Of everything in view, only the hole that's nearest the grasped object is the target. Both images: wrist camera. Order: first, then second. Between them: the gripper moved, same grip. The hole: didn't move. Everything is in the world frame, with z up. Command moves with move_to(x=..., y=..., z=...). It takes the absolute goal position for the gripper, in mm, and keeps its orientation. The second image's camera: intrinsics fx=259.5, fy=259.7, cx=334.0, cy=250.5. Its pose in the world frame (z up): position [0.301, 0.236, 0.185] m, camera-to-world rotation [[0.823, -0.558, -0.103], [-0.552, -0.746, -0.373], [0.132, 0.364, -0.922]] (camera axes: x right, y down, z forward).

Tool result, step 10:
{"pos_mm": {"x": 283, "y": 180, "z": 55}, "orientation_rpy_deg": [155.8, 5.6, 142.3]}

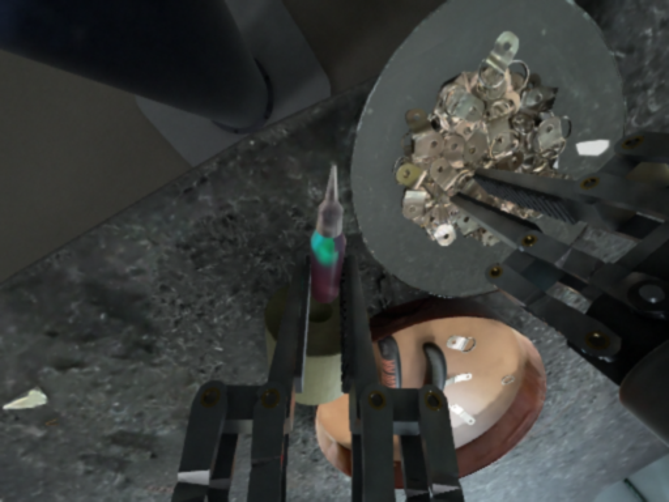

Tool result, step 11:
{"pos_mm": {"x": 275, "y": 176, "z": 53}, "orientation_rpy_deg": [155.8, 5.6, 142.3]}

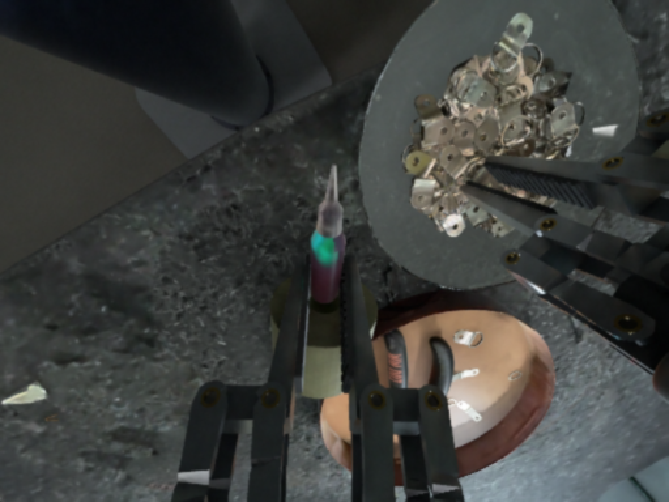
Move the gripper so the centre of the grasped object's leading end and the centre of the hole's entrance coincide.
move_to(x=271, y=171, z=54)
